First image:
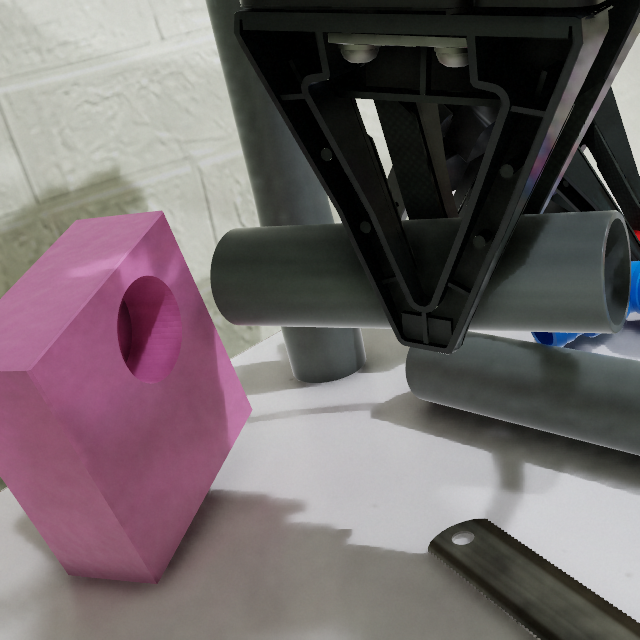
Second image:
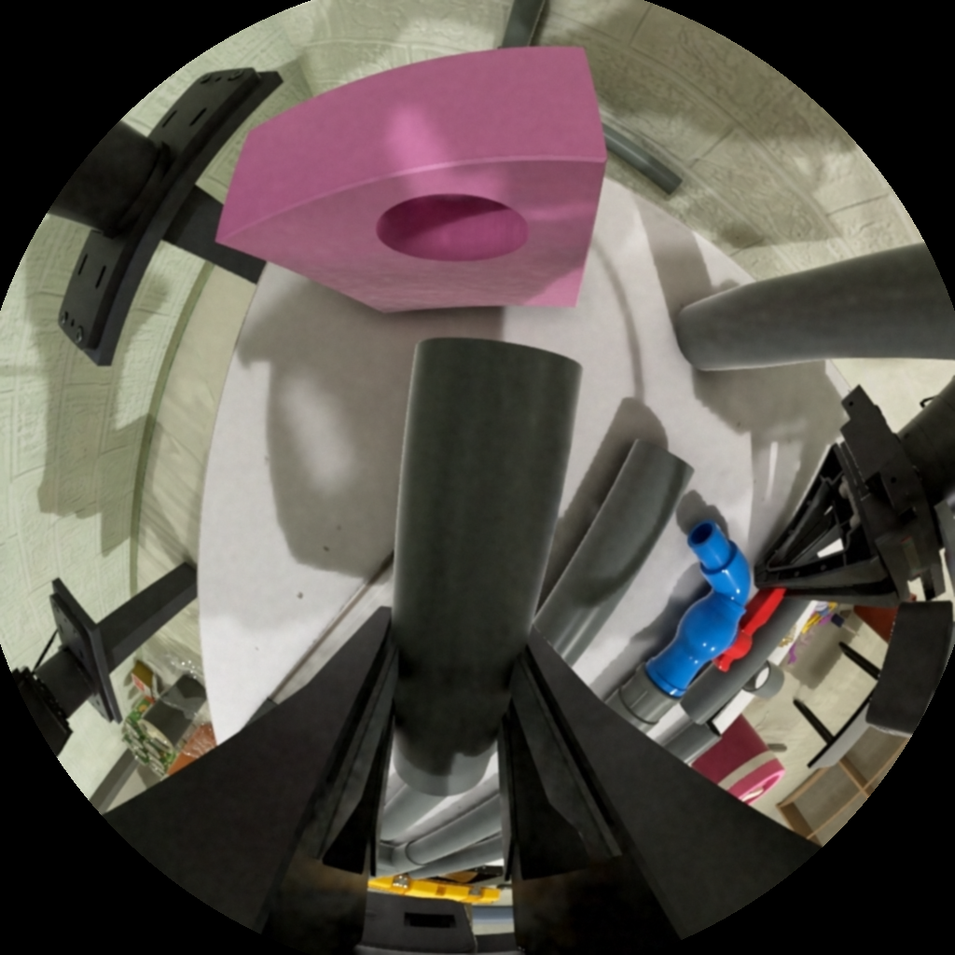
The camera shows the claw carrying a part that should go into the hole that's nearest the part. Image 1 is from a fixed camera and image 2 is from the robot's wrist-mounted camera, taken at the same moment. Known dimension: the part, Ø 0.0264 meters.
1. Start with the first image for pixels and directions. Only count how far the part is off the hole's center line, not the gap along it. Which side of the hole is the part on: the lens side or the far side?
the far side
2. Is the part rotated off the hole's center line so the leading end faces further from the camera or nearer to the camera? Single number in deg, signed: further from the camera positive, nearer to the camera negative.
6
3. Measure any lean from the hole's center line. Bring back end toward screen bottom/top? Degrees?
Toward screen top, 3°
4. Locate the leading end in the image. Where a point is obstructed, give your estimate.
[239, 276]
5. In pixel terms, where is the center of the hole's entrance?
[151, 329]
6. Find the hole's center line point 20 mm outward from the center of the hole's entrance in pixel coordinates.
[212, 326]
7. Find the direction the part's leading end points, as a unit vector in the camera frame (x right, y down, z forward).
[-0.86, -0.01, 0.52]
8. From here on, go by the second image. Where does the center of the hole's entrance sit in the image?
[452, 233]
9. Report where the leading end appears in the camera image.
[500, 355]
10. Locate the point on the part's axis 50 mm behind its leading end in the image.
[460, 627]
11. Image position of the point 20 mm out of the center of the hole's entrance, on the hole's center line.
[448, 326]
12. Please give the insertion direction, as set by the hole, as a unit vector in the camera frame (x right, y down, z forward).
[0.03, -0.98, -0.21]
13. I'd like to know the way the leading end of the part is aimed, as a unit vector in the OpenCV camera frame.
[0.14, -0.97, -0.22]
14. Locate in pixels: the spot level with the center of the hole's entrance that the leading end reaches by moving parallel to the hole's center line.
[503, 209]
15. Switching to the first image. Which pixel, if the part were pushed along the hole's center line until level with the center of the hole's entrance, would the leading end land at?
[157, 282]
